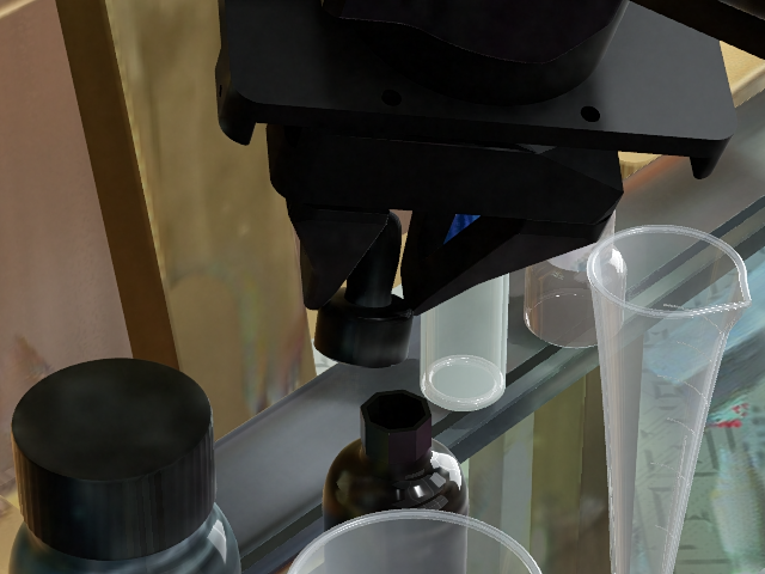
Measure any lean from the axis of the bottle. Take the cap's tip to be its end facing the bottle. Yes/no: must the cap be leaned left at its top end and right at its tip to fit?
yes

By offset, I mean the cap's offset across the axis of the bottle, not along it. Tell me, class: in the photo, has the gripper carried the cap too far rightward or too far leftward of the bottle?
It has carried it too far leftward.

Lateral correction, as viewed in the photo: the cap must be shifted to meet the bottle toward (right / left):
Right

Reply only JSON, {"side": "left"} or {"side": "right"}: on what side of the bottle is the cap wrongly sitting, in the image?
{"side": "left"}

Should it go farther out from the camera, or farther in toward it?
Farther out from the camera, 3.6 mm.

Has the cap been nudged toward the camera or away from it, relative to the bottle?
Toward it

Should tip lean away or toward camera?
away
